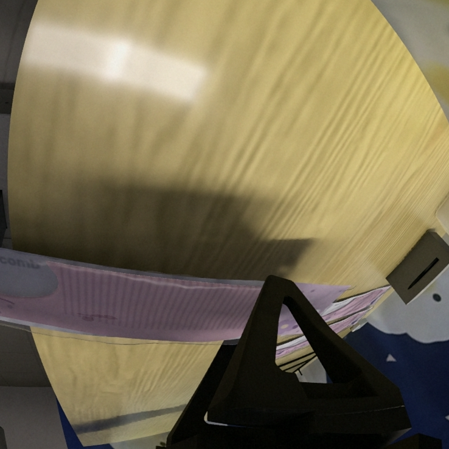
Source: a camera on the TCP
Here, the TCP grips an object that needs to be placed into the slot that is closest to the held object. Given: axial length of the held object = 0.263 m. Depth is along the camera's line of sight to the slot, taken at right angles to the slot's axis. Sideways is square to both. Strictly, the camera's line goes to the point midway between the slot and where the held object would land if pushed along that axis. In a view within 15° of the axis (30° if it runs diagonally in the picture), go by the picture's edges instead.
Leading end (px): [327, 311]
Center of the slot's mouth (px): [422, 274]
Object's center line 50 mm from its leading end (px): [266, 317]
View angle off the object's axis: 44 deg

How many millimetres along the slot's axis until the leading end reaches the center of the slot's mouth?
Hard to tell at this size: about 239 to 282 mm. A closer look would settle it.
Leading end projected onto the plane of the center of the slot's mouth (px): [422, 274]

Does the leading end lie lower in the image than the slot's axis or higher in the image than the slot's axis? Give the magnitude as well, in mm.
Lower, 0.3 mm

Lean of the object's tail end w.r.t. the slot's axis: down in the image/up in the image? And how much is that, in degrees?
Up, 8 deg

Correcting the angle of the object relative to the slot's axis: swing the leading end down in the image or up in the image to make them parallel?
Up

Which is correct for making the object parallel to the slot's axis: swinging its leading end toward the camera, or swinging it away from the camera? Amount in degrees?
Away, 6 deg
